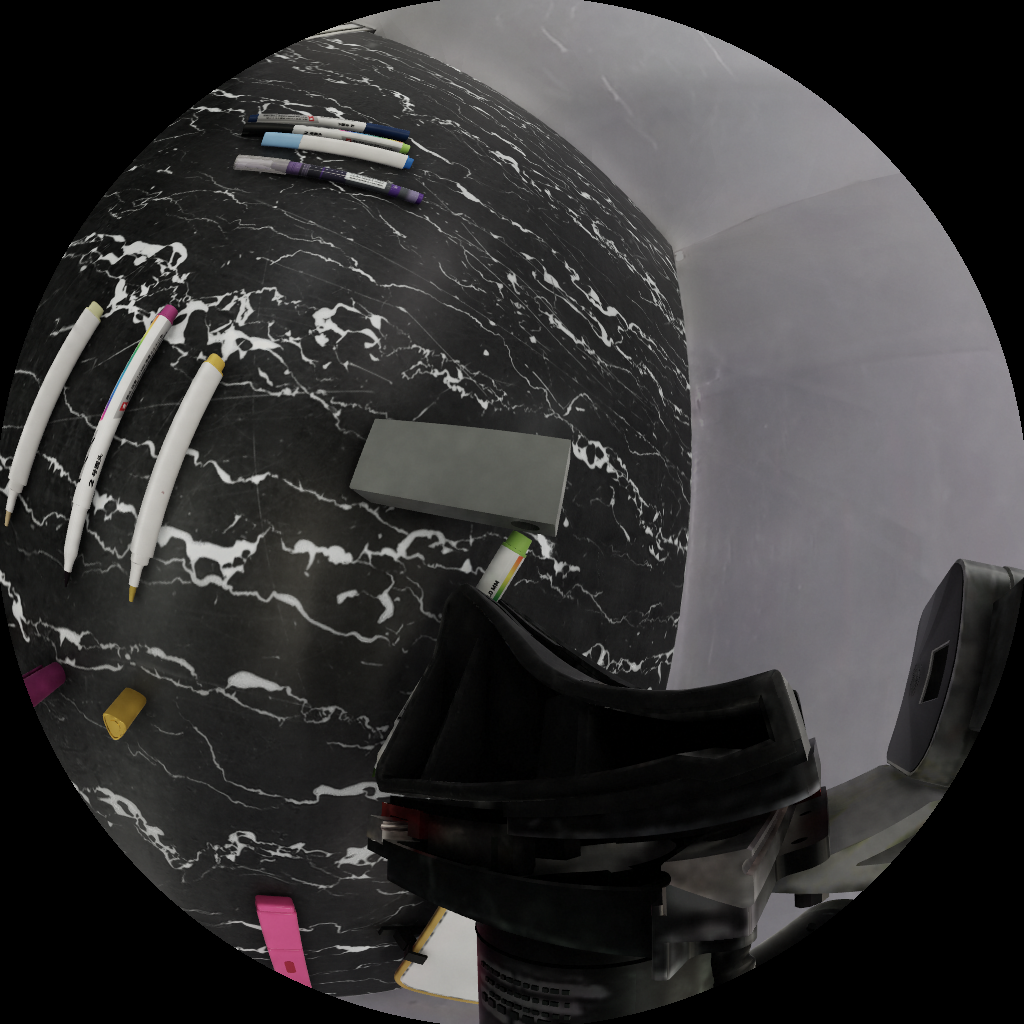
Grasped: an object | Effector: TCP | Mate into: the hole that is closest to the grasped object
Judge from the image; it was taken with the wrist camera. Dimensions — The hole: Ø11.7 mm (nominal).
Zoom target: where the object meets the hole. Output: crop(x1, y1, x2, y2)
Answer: crop(470, 510, 580, 620)
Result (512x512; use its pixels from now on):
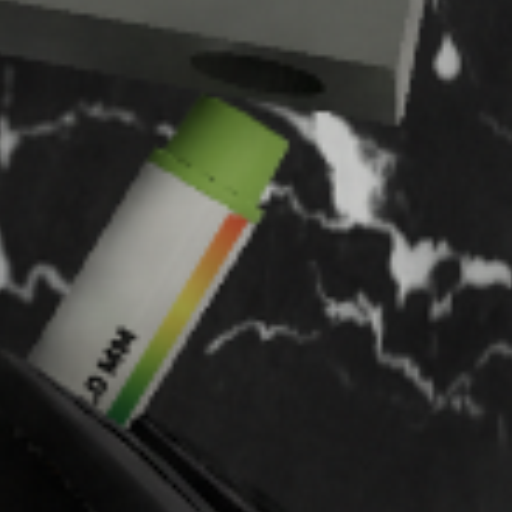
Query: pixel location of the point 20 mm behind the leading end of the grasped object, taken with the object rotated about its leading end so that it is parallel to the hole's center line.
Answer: [196, 345]
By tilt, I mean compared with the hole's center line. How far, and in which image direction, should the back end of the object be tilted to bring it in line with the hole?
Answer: 19° to the right
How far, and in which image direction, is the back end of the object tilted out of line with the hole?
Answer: 19° to the left
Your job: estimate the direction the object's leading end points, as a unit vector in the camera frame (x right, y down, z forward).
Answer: [0.51, -0.85, 0.10]
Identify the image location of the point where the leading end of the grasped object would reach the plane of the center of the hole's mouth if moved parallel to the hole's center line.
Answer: [254, 82]
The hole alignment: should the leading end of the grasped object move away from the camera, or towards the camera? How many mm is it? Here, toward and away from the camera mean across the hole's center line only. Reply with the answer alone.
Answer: Towards, 2.8 mm
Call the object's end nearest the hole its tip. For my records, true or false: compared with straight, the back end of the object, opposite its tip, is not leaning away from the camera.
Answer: False
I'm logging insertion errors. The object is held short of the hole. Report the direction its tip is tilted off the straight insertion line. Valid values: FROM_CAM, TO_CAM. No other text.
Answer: TO_CAM
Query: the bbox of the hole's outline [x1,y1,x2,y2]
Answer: [189, 52, 324, 95]
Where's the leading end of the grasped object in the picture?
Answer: [246, 117]
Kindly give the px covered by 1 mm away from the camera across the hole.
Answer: 2.8
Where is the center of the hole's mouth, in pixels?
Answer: [257, 74]
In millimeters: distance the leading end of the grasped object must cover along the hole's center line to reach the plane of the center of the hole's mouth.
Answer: 3.2 mm
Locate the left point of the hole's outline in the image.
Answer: [189, 60]
